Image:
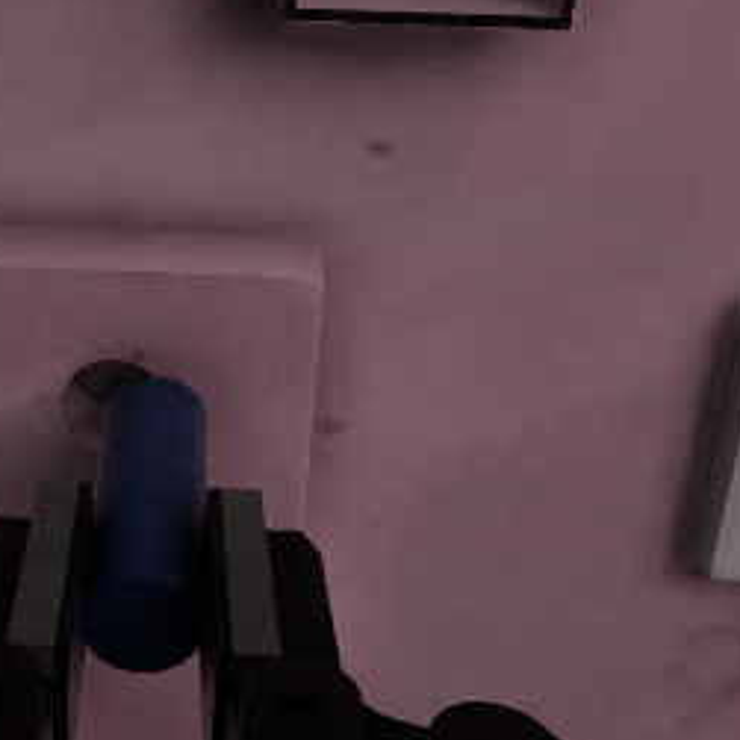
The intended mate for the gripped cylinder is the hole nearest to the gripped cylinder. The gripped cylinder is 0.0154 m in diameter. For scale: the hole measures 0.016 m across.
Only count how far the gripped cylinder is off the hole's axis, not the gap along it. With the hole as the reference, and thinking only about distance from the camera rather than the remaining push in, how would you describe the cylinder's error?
Closer to the camera than the target

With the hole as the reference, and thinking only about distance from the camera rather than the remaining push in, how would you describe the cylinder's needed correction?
Further from the camera

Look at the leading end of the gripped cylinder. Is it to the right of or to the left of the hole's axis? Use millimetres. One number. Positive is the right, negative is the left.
7

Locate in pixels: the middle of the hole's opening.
(113, 407)

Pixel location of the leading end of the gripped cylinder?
(156, 419)

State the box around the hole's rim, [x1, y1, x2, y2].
[60, 361, 166, 452]

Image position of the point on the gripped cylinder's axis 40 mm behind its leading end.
(145, 581)

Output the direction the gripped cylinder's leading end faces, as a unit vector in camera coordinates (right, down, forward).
[0.04, -0.43, 0.90]

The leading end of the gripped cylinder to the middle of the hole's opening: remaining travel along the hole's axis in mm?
5 mm

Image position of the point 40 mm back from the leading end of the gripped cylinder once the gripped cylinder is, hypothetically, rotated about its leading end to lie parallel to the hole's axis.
(144, 583)

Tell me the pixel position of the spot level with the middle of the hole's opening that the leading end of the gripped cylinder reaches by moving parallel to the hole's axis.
(157, 401)
